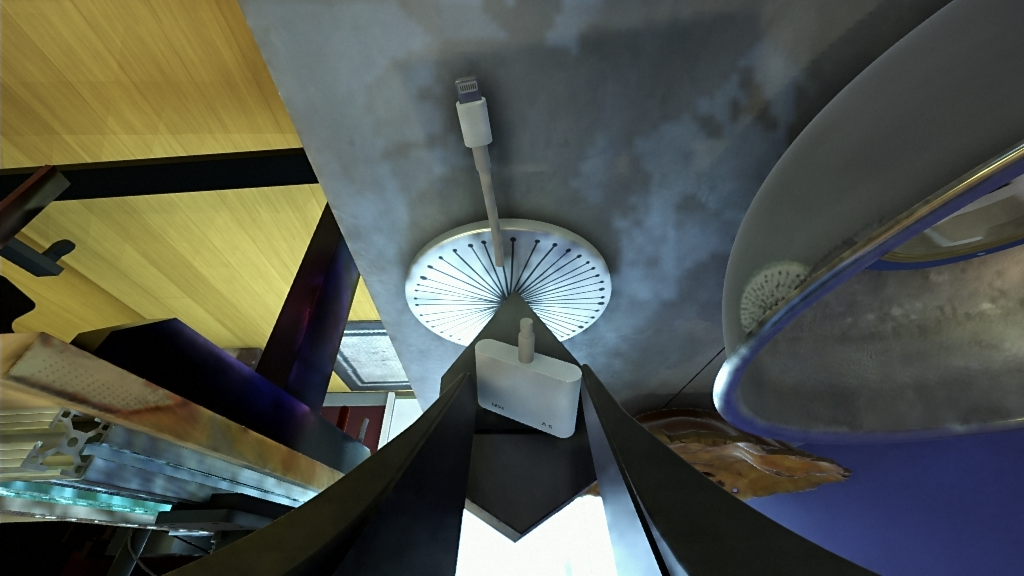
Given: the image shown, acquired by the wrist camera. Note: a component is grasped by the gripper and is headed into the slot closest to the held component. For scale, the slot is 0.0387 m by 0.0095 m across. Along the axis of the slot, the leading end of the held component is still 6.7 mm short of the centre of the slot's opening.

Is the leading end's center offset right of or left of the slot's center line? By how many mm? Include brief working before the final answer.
Leading end at [524, 413], slot at [518, 421]
Gap along the axis ≈ 6.7 mm
Pushed straight in, it lands at [523, 419]
Its miss has a component of 4.5 px right
Scale that way ≈ 2.63 px/mm
Offset = 4.5 / 2.63 = 1.7 mm
So: Right, 1.7 mm
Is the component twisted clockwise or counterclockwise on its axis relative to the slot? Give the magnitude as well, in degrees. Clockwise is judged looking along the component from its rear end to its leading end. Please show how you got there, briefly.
Across its leading end, its midline runs from [479, 396] to [574, 432]
Matched to the slot, that would run from [472, 414] to [575, 412]
So it's rolled about 27° clockwise
So: Clockwise, 27°
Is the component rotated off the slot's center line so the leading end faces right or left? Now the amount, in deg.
Right, 6°
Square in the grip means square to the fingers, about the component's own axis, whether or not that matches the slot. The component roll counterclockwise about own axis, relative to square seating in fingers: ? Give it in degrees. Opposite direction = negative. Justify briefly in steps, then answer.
Across its leading end, its midline runs from [479, 396] to [574, 432]
Square in the fingers, that would run from [473, 411] to [576, 415]
So it's rolled about 23° clockwise
So: -23
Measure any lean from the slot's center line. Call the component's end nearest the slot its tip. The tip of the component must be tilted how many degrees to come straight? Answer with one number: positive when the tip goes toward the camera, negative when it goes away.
-22°
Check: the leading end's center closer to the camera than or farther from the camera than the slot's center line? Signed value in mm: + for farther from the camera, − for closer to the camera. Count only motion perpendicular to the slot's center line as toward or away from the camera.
+1.0
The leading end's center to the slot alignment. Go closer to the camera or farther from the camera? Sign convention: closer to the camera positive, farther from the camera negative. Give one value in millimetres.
+1.0
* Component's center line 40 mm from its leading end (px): [527, 324]
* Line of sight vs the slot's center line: 18°
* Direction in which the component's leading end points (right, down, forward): [-0.01, 0.87, 0.49]
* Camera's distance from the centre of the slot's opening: 14.9 cm
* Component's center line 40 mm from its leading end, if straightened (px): [533, 364]
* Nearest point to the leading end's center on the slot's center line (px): [519, 415]
